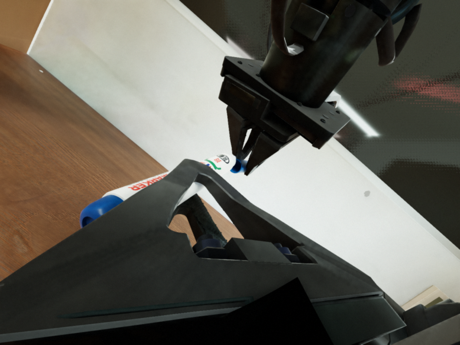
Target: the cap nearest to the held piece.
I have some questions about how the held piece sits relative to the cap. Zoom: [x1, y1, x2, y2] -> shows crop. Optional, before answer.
[190, 110, 290, 210]
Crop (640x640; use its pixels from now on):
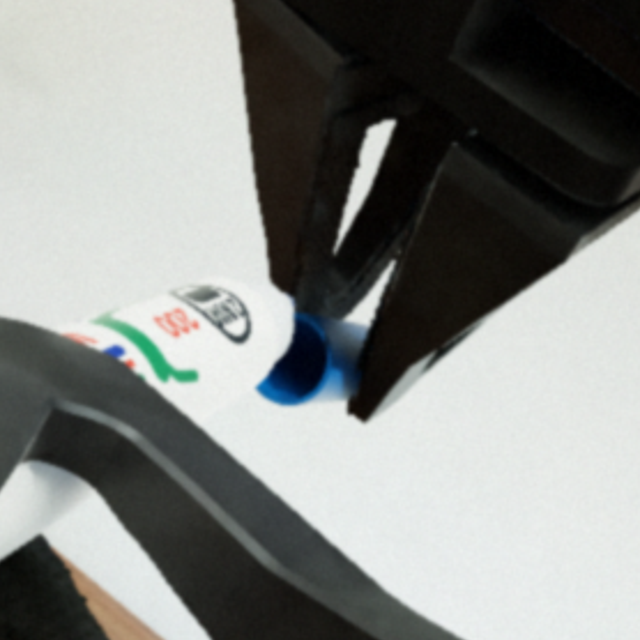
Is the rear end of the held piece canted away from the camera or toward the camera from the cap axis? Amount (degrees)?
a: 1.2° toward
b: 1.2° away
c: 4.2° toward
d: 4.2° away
c
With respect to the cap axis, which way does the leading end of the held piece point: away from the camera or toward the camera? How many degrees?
Away, 4.2°
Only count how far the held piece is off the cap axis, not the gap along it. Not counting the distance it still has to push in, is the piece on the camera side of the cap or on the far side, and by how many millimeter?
On the camera side, 4.2 mm.
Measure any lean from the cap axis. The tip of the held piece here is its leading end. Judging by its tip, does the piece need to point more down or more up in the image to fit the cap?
down
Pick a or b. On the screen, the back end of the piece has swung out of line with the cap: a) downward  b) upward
a
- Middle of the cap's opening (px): (287, 359)
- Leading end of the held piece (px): (288, 303)
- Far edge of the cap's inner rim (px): (249, 354)
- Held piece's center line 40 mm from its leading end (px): (182, 355)
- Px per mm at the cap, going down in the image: 6.1
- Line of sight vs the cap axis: 21.3°
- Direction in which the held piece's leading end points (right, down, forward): [0.34, -0.23, 0.91]
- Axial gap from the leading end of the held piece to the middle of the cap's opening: 12.9 mm
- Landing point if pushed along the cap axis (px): (317, 308)
